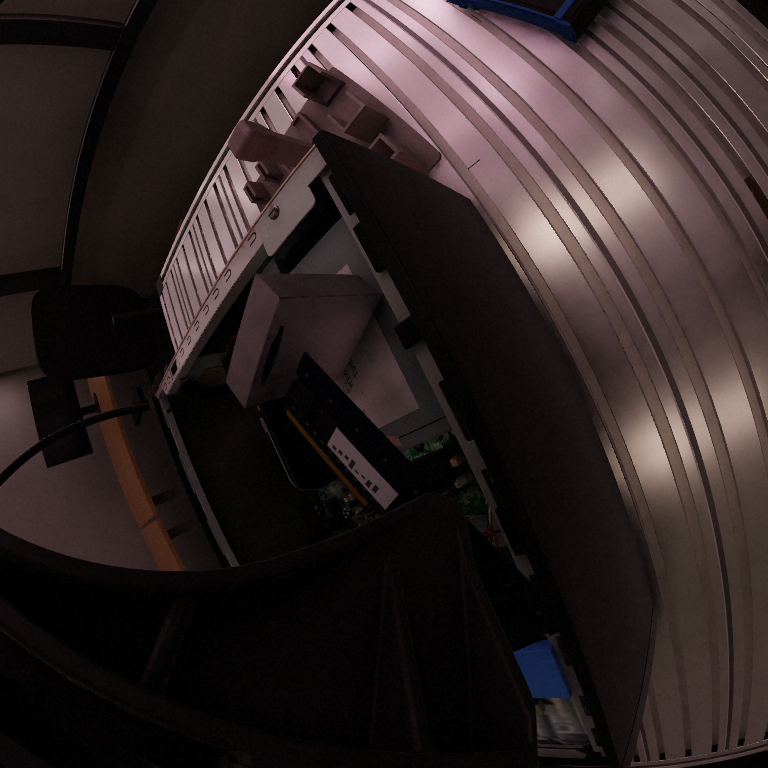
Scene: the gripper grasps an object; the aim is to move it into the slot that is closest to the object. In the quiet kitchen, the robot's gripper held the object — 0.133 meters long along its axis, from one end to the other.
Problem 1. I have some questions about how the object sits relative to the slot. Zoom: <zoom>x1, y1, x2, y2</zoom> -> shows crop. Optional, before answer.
<zoom>160, 300, 400, 540</zoom>
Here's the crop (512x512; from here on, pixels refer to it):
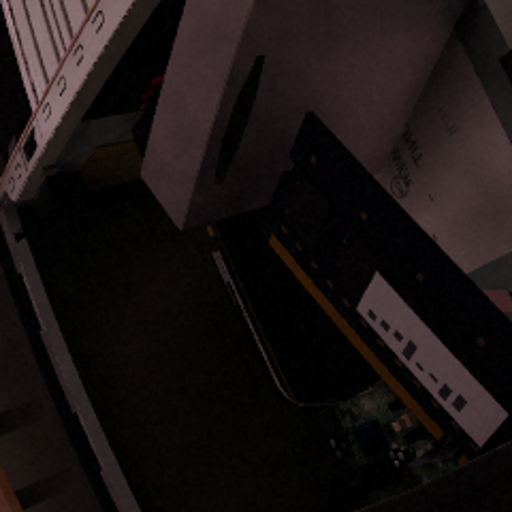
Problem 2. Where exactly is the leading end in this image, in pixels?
[283, 174]
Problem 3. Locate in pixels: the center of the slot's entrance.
[237, 123]
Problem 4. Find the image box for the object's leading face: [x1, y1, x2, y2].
[258, 111, 312, 230]
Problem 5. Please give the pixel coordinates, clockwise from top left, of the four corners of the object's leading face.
[306, 112], [312, 111], [264, 229], [258, 230]
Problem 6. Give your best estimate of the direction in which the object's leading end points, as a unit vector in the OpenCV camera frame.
[-0.67, -0.66, 0.35]
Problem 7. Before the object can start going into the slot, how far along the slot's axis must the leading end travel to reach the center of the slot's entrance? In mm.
10.9 mm
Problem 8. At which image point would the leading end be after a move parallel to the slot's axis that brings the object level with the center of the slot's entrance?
[251, 137]
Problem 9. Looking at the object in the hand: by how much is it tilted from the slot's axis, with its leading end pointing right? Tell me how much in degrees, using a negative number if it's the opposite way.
0
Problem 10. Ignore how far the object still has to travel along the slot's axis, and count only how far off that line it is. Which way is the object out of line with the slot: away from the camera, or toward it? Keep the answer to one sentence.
It is out of line away from the camera.
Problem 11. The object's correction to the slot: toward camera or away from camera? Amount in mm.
Toward camera, 6.6 mm.
